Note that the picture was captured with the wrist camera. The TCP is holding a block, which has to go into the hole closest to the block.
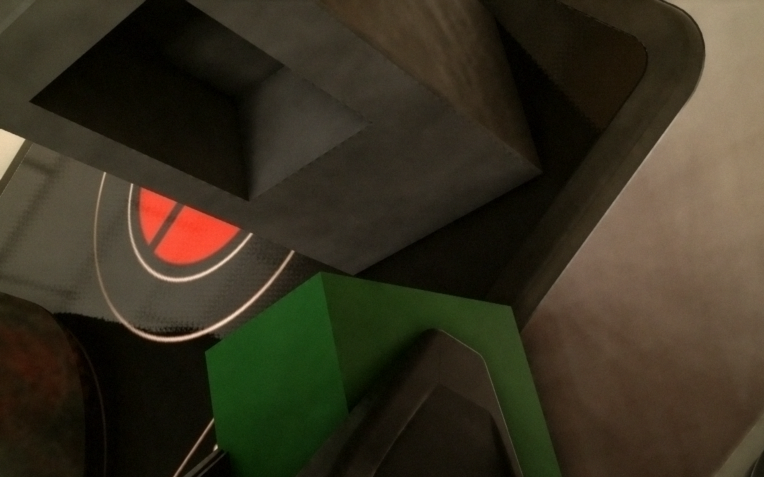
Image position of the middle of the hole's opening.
(213, 112)
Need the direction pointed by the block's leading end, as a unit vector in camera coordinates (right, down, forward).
[-0.23, -0.89, 0.40]
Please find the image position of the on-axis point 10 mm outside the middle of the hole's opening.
(219, 169)
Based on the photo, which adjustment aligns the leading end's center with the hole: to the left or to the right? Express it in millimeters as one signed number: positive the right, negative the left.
-17.4
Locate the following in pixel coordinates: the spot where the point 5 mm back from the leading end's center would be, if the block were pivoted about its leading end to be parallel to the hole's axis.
(371, 358)
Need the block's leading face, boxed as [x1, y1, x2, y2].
[204, 271, 511, 368]
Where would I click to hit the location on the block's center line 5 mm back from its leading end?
(372, 359)
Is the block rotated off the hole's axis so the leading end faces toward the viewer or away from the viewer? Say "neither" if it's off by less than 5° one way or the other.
neither
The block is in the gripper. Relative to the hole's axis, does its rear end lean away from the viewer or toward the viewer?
Away
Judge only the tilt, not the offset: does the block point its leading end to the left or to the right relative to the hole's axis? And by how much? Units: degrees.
Left, 2°
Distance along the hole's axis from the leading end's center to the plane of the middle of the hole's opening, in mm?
29.4 mm
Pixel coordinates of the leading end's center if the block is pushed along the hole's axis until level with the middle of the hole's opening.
(336, 167)
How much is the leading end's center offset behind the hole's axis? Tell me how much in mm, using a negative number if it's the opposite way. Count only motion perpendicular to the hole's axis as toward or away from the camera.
17.4
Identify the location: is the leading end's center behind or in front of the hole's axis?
Behind
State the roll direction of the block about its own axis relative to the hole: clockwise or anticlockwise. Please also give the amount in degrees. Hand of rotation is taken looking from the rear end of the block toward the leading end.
Anticlockwise, 9°
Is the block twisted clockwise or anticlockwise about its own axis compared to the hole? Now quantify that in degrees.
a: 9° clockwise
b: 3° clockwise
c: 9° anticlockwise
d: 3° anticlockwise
c
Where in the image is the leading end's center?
(365, 327)
